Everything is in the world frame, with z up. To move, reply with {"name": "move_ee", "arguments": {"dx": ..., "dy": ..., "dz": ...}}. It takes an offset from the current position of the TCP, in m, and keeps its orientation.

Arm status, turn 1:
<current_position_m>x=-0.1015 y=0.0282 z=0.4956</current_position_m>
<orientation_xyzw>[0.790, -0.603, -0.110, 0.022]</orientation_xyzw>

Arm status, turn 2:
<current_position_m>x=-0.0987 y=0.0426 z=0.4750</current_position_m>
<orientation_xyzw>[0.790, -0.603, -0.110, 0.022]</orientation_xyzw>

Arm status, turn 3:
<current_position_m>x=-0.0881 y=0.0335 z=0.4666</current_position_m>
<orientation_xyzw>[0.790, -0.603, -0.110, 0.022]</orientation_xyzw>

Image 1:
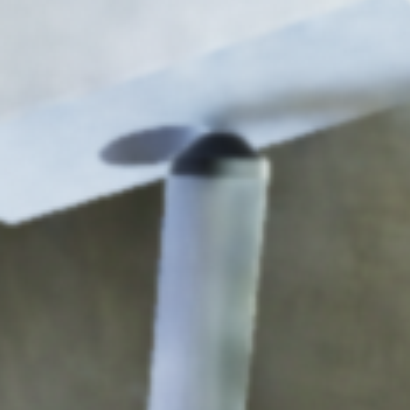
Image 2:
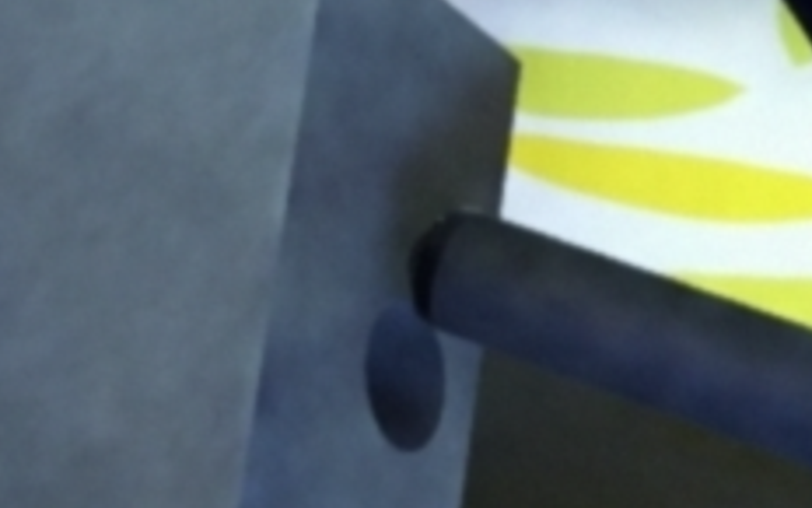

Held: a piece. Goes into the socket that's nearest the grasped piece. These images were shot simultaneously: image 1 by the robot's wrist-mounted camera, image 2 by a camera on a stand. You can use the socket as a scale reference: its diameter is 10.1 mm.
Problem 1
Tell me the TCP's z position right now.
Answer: 0.4666 m
